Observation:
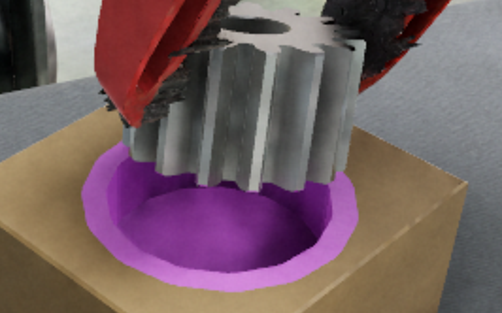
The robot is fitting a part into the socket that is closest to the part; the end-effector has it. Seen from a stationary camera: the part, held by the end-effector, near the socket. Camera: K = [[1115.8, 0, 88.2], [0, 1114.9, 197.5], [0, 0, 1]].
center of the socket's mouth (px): (218, 196)
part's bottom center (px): (232, 153)
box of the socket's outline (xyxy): [107, 132, 332, 273]
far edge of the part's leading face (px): (232, 120)
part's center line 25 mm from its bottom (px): (248, 24)
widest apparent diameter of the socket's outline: 226 px
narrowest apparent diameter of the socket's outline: 140 px
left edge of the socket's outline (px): (106, 188)
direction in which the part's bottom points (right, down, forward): [-0.07, 0.93, 0.36]
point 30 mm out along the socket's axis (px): (227, 66)
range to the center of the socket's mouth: 22.0 cm
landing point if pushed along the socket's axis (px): (229, 193)
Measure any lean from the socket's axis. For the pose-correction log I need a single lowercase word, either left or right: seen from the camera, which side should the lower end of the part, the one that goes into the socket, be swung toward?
right
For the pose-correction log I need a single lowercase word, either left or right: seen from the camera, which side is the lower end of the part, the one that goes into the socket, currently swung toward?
left
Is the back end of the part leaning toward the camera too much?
No
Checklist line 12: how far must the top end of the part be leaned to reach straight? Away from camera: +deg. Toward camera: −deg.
-18°
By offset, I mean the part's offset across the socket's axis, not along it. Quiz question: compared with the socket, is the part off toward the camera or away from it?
Away from it
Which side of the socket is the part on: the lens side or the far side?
the far side
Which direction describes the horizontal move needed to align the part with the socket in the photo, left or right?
Left
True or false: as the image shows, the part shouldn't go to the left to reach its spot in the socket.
False
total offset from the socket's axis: 2.3 mm
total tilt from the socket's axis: 18°
